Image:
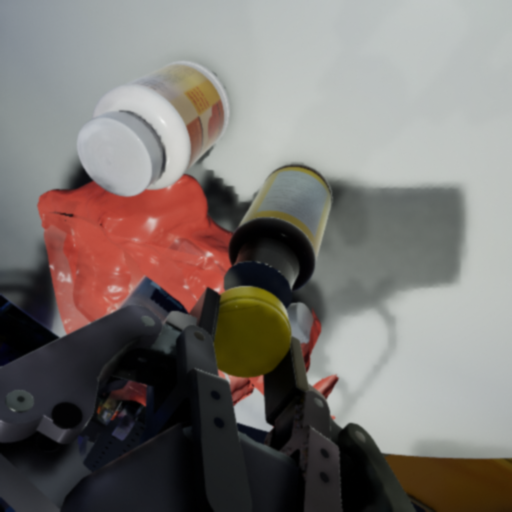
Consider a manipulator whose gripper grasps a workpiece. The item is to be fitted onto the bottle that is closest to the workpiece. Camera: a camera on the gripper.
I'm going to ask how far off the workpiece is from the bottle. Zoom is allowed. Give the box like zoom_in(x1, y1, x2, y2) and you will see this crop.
zoom_in(170, 210, 350, 390)
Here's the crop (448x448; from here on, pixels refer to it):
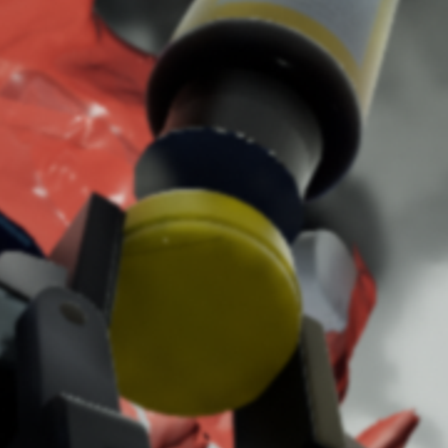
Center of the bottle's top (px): (216, 200)
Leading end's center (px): (190, 283)
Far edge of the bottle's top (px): (192, 257)
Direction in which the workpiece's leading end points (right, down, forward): [0.00, -0.37, 0.93]
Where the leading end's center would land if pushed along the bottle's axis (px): (218, 216)

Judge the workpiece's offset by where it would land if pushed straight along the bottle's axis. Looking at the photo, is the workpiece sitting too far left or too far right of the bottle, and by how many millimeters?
Too far right, 2 mm

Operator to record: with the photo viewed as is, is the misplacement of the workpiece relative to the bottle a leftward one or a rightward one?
Rightward

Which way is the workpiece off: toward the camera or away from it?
Away from the camera, 4 mm.

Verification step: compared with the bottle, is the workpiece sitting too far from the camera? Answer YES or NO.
YES

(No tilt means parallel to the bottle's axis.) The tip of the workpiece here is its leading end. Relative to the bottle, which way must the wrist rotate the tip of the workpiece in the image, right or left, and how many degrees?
Right, 11 degrees

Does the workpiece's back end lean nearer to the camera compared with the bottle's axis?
Yes

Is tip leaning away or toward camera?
away
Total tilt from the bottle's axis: 21°
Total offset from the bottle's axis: 4 mm
